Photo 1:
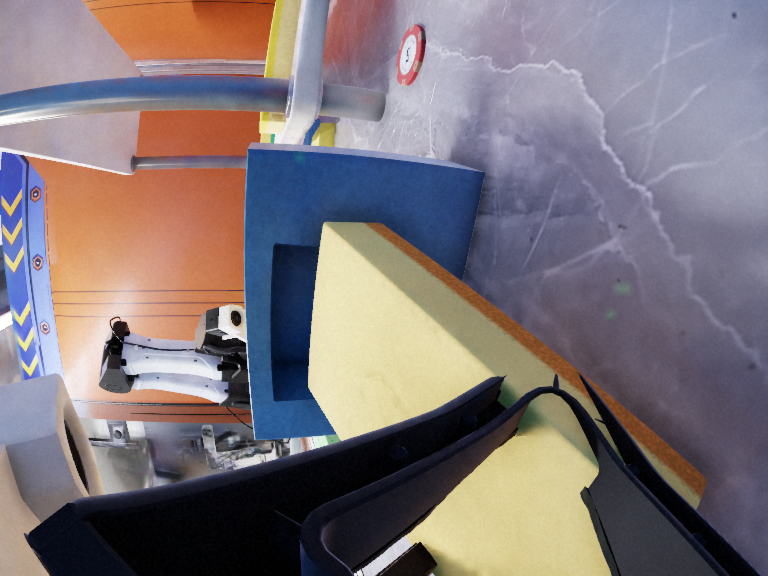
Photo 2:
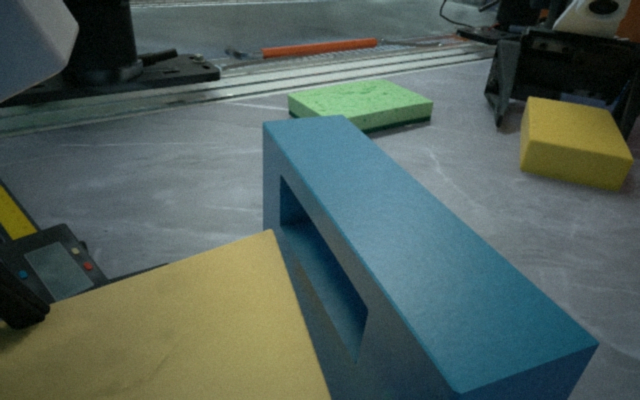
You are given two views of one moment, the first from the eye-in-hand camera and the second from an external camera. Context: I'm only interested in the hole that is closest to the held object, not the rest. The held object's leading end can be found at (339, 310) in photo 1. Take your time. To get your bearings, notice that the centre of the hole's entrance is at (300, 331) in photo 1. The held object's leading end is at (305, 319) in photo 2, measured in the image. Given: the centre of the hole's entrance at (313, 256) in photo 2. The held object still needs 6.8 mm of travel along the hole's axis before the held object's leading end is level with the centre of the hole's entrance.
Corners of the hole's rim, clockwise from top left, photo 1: (271, 244), (338, 245), (325, 398), (272, 401)
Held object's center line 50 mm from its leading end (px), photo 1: (420, 407)
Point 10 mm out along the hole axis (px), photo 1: (303, 346)
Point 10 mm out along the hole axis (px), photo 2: (282, 262)
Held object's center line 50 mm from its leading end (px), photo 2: (139, 381)
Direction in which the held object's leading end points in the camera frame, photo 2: [0.94, -0.31, 0.13]
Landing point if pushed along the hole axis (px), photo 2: (326, 314)
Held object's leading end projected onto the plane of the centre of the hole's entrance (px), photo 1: (336, 301)
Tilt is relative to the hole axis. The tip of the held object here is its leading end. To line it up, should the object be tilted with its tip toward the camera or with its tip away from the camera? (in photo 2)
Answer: Tilt it 14° with its tip away from the camera.
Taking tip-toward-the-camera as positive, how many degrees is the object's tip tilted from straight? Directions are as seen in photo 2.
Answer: 14 degrees
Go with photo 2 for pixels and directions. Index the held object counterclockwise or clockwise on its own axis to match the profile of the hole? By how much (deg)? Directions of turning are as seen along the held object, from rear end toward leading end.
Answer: 0 degrees
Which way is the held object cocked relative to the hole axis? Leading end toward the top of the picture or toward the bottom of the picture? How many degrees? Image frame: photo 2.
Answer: Up, 7 degrees
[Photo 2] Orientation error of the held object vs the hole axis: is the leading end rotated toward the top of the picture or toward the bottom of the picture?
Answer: Up
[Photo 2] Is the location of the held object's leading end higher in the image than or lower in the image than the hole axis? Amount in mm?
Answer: Lower, 18 mm
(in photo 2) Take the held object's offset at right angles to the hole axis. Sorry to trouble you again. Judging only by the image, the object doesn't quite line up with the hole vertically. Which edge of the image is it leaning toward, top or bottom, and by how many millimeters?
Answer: Bottom, 18 mm
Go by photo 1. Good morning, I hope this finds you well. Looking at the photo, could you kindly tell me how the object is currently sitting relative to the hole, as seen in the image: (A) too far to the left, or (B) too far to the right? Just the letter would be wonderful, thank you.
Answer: B
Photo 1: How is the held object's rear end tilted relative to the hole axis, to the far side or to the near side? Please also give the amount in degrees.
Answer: Far side, 9 degrees
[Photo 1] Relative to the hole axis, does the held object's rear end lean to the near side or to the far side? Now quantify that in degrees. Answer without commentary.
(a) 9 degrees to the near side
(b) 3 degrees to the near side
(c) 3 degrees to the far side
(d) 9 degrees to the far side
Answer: d
